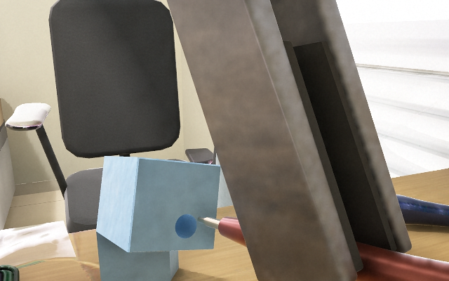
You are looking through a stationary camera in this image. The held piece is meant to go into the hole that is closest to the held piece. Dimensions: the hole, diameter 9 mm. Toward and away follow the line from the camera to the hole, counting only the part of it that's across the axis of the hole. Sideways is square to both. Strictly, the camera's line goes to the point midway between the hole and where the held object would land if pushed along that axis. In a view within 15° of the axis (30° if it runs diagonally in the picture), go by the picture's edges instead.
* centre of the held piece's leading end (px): (197, 218)
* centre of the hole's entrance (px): (186, 226)
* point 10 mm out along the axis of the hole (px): (199, 230)
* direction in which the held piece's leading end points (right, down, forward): [-0.56, 0.03, 0.83]
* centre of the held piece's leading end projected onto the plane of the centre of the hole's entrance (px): (195, 218)
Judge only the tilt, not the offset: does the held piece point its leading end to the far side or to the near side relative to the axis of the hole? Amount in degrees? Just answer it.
1° to the near side
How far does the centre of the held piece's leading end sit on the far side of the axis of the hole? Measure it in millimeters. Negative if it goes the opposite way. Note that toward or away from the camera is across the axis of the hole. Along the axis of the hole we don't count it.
3
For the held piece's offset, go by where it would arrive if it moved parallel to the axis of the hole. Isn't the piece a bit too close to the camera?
No
